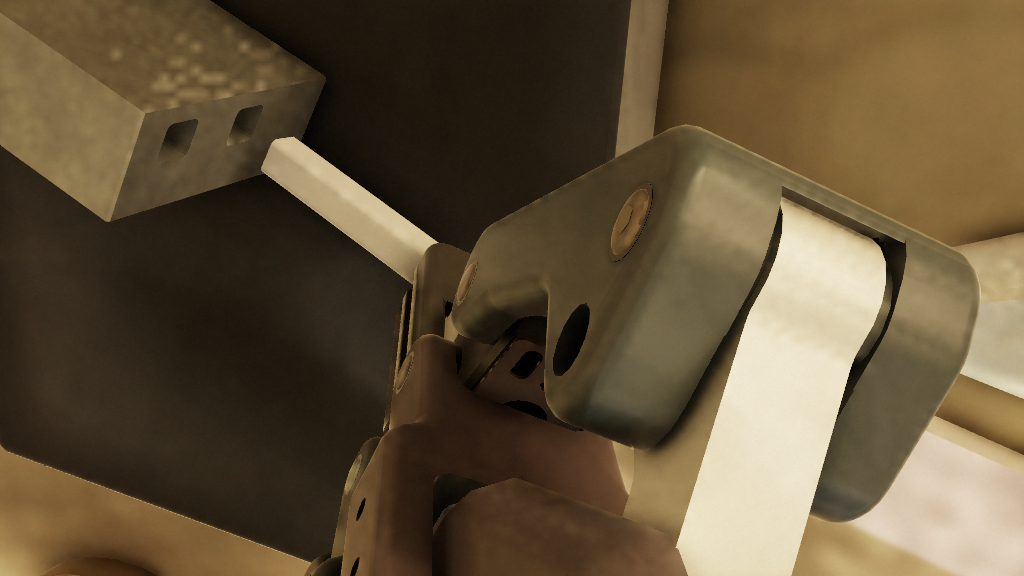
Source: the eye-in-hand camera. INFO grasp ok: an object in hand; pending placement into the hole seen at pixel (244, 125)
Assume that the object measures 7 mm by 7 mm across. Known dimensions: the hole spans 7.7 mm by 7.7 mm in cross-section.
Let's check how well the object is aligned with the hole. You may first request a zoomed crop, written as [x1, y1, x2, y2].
[200, 50, 420, 270]
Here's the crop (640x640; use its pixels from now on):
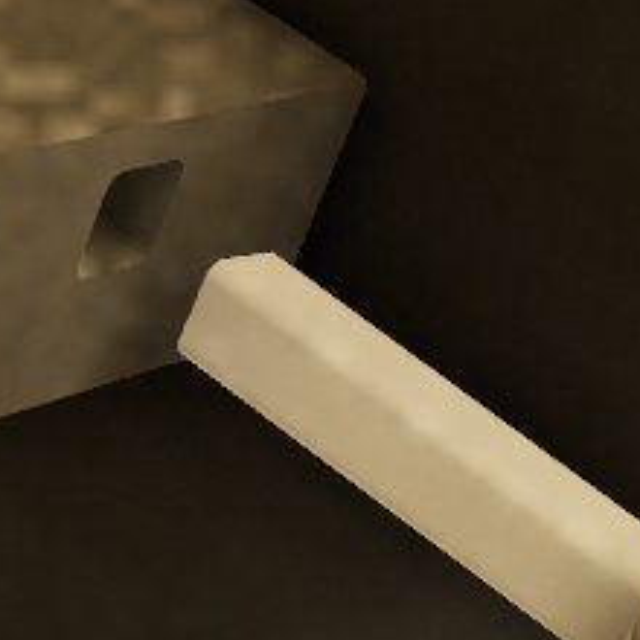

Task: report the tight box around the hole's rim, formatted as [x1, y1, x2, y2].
[72, 157, 188, 281]

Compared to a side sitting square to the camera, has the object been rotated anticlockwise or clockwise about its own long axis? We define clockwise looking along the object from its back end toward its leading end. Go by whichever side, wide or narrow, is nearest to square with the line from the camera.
anticlockwise

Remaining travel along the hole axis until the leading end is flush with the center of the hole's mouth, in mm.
5 mm

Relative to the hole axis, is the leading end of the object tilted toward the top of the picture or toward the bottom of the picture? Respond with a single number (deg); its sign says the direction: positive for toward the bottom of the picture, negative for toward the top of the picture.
-2

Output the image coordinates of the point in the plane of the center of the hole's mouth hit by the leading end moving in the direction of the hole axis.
(161, 257)

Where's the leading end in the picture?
(227, 302)

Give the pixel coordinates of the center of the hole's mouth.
(130, 218)

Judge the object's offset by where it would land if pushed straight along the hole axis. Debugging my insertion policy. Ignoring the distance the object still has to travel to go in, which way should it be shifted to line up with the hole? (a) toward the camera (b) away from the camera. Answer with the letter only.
a

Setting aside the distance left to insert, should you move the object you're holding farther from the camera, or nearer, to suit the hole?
Nearer

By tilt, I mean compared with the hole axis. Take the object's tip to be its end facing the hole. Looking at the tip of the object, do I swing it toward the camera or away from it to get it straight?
Toward

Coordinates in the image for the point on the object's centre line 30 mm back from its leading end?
(585, 568)

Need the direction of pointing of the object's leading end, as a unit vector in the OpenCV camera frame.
[-0.78, -0.57, 0.24]

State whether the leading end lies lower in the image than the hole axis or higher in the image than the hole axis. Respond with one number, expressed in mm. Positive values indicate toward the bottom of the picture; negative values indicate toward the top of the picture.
+1
